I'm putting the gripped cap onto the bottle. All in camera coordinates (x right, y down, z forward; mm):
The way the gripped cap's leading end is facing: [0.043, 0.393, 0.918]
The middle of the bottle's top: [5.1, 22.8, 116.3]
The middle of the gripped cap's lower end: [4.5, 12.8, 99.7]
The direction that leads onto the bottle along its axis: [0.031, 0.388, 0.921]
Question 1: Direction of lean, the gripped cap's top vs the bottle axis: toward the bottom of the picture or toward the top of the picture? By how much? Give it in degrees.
0 deg

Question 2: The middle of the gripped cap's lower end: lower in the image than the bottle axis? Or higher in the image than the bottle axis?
higher

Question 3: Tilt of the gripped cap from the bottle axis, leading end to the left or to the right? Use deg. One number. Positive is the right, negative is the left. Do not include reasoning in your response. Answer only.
1
